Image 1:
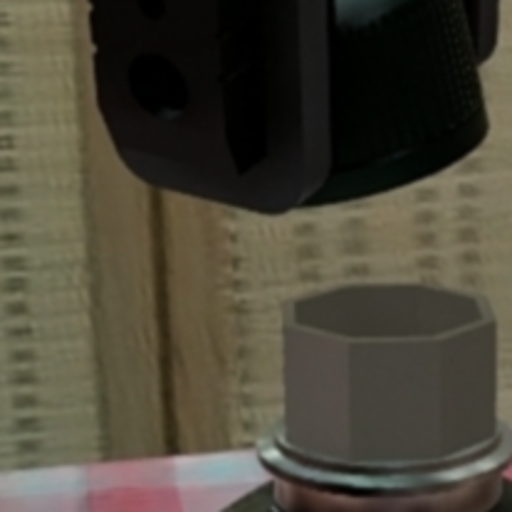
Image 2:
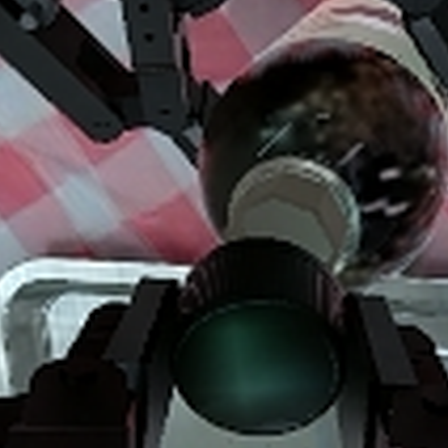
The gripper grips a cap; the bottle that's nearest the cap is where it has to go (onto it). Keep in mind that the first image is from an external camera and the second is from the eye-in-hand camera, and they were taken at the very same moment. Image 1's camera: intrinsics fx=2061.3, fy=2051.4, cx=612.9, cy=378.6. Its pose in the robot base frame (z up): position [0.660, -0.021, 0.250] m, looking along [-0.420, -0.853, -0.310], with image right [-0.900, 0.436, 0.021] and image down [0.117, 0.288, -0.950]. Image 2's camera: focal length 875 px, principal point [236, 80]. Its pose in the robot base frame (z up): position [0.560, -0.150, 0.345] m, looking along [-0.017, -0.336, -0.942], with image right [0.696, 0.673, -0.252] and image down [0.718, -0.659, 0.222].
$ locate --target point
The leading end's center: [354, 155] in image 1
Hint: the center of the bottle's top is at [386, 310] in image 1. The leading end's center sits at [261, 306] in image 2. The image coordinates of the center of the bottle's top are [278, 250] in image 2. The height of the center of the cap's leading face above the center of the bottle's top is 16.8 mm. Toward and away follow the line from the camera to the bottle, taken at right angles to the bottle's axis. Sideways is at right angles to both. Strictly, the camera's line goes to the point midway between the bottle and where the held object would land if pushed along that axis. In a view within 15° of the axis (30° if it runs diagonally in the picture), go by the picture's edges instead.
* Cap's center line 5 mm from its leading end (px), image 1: [342, 111]
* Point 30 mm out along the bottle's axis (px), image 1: [383, 34]
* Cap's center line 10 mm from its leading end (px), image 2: [259, 342]
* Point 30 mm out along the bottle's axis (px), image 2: [241, 324]
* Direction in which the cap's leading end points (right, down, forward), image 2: [0.06, -0.37, 0.93]
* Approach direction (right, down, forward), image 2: [0.25, -0.22, 0.94]
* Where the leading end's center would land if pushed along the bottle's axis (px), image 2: [280, 267]
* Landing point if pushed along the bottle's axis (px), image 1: [356, 307]
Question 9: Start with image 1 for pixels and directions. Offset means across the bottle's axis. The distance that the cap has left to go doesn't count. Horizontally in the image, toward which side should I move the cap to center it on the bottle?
The right.
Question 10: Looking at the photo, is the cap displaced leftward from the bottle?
Yes
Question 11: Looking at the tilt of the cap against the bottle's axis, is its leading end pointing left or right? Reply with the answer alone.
Right
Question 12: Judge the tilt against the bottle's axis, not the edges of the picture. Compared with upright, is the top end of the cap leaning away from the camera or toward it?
toward
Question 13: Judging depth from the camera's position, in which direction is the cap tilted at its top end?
Toward the camera's position
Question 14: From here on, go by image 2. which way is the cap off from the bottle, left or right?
right
